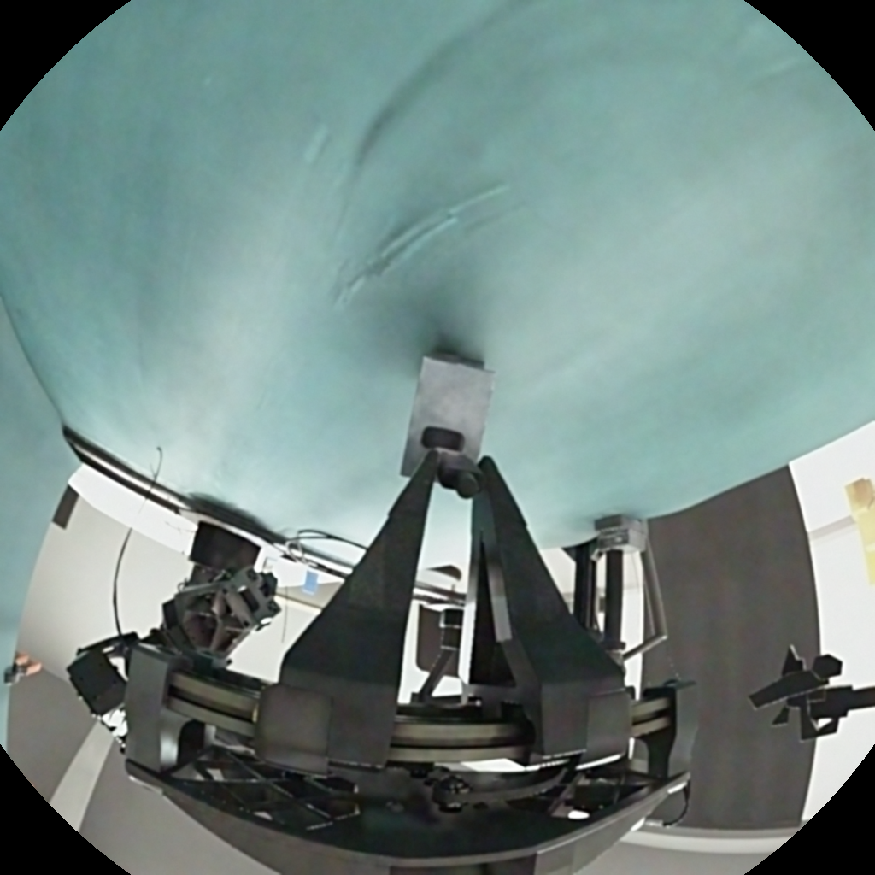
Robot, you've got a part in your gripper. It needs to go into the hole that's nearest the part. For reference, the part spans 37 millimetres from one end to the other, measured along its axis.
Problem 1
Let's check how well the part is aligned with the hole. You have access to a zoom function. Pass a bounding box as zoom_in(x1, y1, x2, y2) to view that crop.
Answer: zoom_in(390, 400, 510, 520)
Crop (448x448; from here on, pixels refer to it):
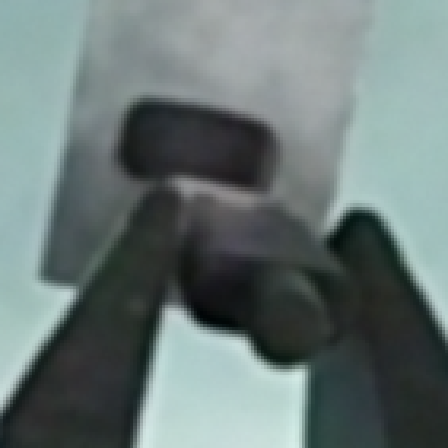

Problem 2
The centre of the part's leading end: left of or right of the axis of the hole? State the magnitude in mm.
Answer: 2.5 mm right

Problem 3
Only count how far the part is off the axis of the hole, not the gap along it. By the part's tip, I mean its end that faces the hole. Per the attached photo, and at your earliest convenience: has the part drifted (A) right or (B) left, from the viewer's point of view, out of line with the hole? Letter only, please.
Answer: A

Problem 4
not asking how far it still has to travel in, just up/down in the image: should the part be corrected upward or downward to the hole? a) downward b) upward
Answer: b

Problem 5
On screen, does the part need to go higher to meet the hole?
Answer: Yes

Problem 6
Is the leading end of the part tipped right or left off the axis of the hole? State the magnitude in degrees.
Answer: 6° left

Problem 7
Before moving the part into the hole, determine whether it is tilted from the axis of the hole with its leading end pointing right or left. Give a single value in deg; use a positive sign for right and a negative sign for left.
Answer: -6

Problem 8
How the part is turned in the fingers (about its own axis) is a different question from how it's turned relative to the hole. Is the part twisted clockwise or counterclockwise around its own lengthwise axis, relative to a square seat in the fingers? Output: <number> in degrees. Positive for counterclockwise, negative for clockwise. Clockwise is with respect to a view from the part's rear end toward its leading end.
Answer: -1

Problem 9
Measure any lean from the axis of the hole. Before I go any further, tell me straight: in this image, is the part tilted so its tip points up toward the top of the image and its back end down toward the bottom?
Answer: Yes

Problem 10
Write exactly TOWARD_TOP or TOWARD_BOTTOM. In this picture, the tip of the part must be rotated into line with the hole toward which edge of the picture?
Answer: TOWARD_BOTTOM

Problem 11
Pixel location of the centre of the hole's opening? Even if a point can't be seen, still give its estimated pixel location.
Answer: (196, 152)

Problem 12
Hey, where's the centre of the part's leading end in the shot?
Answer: (221, 208)

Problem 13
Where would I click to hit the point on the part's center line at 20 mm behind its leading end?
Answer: (253, 267)

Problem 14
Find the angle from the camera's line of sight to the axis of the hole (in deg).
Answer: 2

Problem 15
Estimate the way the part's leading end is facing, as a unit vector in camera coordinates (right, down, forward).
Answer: [-0.11, -0.21, 0.97]

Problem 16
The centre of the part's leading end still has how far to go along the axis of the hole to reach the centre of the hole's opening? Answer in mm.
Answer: Can't tell exactly when looking along the axis: probably 0 to 13 mm. A look from the side would settle it.

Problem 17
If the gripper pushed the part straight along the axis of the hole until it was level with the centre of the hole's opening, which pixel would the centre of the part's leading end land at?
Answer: (220, 205)

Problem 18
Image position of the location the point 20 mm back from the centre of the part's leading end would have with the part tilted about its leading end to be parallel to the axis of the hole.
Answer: (231, 222)

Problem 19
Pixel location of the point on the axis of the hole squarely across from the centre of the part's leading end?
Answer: (197, 153)
